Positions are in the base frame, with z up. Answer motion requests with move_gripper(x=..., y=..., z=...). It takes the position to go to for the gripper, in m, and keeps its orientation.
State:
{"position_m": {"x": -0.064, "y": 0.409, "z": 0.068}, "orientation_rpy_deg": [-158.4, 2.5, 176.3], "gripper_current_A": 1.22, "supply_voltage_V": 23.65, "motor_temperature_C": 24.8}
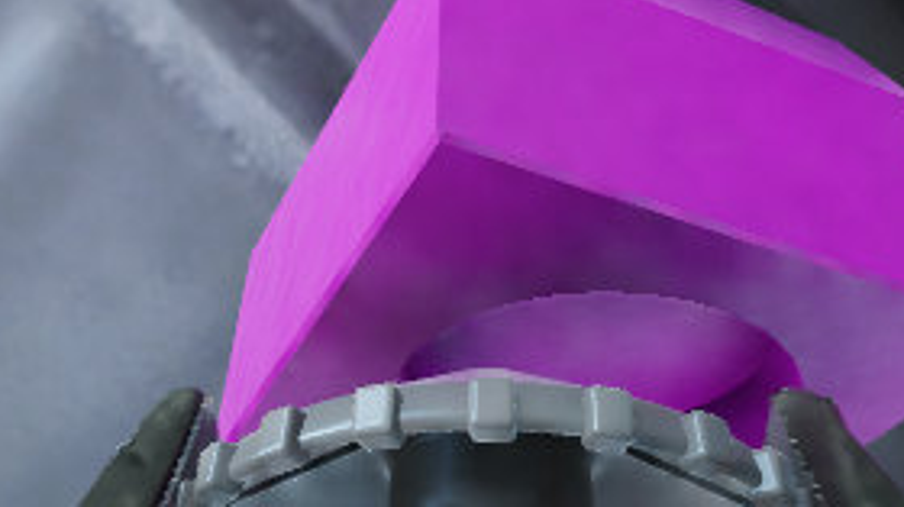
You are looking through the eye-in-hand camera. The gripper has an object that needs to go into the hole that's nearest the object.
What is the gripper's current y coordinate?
0.409 m
